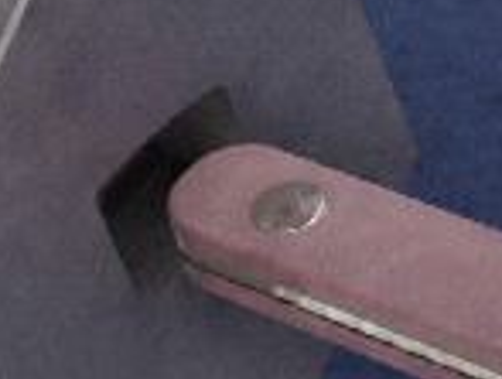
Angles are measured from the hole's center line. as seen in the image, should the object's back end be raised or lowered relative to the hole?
it should be raised.
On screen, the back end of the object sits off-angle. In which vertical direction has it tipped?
Down
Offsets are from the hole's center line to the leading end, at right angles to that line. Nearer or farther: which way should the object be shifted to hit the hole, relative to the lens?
Nearer
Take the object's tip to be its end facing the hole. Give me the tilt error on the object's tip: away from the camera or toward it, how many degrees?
Toward the camera, 6.0°
